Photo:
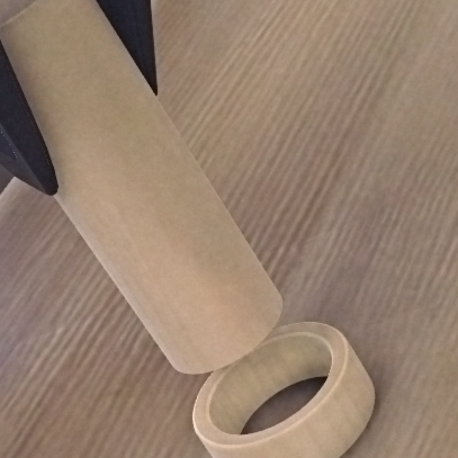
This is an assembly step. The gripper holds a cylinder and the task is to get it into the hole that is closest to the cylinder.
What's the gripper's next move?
Shift the cylinder 1.5 mm right and 2.1 mm toward the camera. Then guide it straight in.

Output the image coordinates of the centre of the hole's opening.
(267, 381)

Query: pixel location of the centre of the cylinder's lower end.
(225, 329)

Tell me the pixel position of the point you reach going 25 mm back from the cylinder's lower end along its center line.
(171, 247)

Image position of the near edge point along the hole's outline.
(290, 415)

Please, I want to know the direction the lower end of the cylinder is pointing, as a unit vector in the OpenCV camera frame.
[0.47, 0.72, 0.51]

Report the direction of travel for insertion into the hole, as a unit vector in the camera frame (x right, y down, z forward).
[0.47, 0.71, 0.53]

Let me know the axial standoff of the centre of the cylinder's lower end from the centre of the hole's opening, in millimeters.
17.2 mm

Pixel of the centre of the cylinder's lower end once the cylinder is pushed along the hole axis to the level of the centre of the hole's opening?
(260, 381)
